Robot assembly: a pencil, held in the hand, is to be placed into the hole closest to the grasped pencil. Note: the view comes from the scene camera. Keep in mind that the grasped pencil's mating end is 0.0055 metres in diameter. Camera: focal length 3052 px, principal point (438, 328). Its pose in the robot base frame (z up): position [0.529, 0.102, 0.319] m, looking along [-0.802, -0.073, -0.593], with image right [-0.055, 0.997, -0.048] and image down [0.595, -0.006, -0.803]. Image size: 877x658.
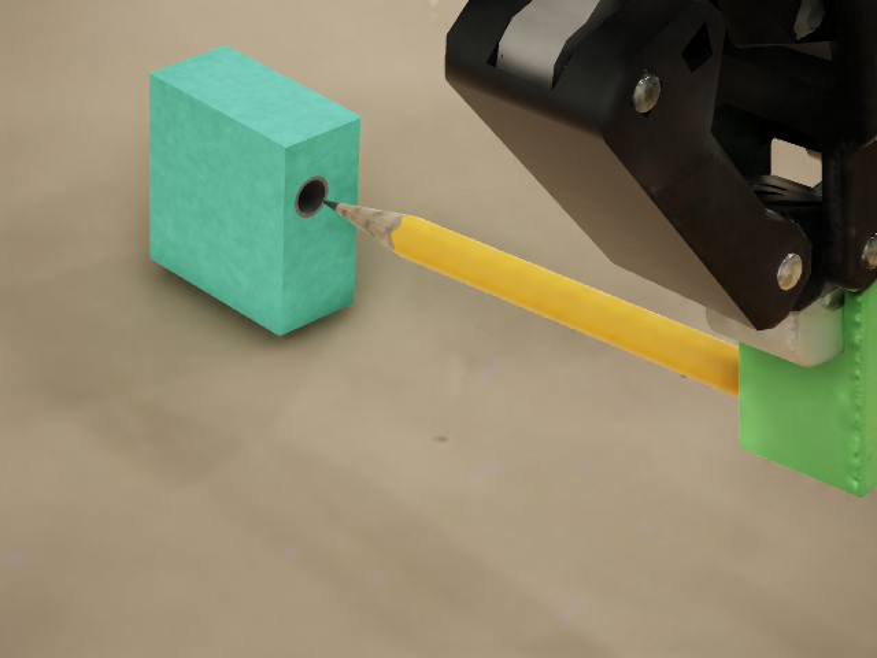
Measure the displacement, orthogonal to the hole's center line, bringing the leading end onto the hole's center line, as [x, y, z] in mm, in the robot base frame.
[0.2, -0.1, -0.2]
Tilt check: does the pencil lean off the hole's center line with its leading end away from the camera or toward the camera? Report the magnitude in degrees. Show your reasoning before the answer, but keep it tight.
If it were straight, the pencil would be seen about 50° from end-on
It's seen about 49° from end-on
Its tail end leans 50 - 49 = 1° toward the camera, so its leading end points away from the camera
Final answer: 1 deg away
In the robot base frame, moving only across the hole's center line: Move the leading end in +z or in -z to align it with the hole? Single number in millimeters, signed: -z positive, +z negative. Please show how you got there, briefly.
Move down in the image ≈ 0.3 mm, along [0.53, -0.49, -0.69]
Move away from the camera ≈ 0.0 mm, along [-0.51, 0.47, -0.72]
z: 0.3 × -0.69 + 0.0 × -0.72 = -0.2 mm
Final answer: 0.2
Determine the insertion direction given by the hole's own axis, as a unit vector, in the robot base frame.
[-0.68, -0.74, 0.00]
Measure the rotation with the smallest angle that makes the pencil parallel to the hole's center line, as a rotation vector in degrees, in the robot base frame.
[-3, 3, -2]
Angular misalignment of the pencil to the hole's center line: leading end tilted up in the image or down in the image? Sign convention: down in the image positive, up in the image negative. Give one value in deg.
5
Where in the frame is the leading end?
(323, 201)
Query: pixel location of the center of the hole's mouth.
(311, 197)
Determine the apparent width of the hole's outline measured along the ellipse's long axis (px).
37
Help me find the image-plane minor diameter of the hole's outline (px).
24
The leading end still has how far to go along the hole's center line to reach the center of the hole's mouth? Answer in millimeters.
2.9 mm
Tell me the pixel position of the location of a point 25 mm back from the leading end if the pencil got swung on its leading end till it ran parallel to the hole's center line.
(425, 257)
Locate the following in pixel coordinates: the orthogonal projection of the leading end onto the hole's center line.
(323, 203)
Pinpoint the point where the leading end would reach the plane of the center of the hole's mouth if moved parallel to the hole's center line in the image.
(312, 195)
